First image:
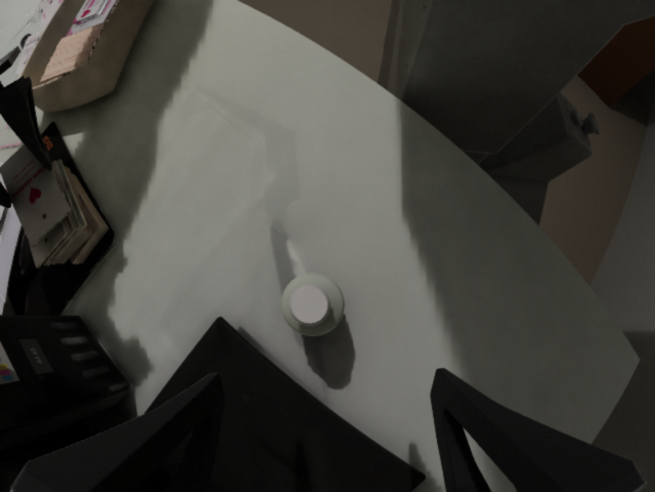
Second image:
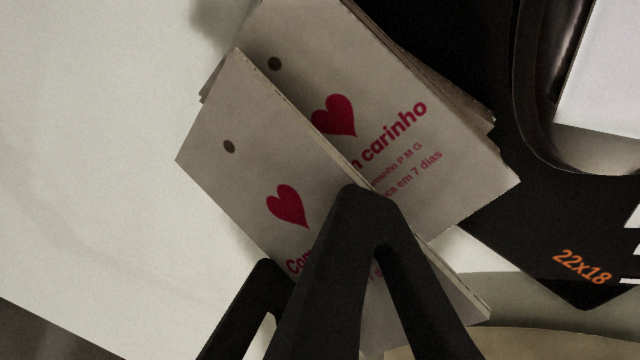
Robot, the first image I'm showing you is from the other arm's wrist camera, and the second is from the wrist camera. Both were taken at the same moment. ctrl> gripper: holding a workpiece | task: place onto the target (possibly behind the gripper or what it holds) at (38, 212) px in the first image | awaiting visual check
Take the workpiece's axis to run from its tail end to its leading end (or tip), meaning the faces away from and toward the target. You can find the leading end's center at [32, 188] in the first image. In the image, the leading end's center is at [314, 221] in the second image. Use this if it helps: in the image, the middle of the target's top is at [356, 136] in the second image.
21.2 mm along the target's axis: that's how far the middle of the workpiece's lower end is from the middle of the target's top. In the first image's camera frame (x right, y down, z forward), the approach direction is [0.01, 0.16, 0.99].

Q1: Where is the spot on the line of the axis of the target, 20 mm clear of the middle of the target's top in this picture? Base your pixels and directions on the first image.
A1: [22, 207]

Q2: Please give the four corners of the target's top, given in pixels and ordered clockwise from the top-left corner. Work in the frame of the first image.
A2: [44, 162], [65, 233], [35, 268], [16, 195]

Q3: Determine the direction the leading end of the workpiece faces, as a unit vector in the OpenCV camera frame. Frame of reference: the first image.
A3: [-0.31, 0.12, 0.94]

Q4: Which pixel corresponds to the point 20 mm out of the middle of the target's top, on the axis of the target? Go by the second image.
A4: [347, 170]

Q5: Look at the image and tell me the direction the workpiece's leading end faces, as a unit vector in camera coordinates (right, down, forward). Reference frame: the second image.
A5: [0.49, -0.49, 0.72]

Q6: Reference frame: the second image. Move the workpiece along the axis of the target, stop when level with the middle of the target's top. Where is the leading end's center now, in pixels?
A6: [326, 182]

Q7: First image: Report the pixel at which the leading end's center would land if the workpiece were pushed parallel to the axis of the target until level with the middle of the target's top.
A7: [48, 195]

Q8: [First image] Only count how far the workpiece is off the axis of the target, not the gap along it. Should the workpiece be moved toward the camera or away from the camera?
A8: away from the camera

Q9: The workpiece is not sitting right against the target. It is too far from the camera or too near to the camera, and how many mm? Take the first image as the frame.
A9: Too near to the camera, by 7.8 mm.

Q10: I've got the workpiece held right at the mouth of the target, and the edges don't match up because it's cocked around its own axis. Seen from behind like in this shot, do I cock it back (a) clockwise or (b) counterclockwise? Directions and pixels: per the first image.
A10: a

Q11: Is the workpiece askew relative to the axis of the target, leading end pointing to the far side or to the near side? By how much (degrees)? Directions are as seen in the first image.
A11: 18 degrees to the far side

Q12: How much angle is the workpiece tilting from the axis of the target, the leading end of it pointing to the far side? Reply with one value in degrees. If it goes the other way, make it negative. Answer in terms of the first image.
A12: 18

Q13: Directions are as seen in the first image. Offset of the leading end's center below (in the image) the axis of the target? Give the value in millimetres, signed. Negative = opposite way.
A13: -17.7

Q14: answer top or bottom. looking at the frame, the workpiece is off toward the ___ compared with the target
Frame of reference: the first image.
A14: top

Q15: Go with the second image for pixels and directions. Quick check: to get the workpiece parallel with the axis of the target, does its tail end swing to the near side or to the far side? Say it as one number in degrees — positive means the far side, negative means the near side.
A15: -6

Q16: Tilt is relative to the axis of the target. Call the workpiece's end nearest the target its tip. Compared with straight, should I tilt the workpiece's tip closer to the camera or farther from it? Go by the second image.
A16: Farther from the camera.
